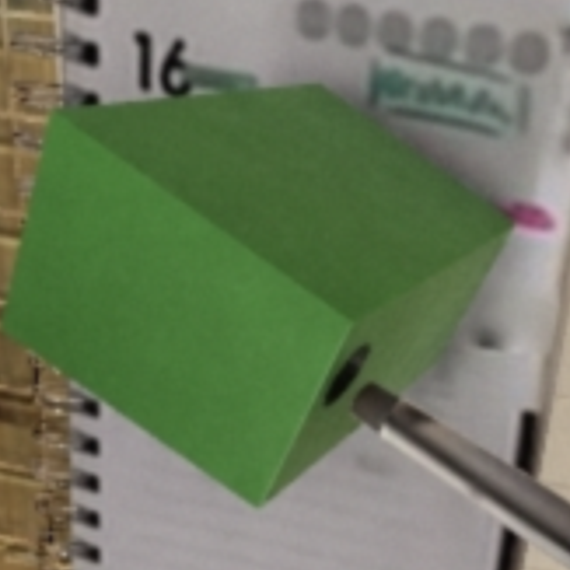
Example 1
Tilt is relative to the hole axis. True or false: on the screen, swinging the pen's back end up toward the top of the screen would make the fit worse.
True

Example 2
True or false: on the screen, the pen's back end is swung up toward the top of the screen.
True

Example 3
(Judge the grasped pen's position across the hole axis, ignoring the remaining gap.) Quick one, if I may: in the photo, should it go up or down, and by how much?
Up, 1.7 mm

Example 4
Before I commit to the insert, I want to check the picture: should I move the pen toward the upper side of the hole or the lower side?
Move it toward the upper side in the picture.

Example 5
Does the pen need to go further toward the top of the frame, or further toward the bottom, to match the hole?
Further toward the top
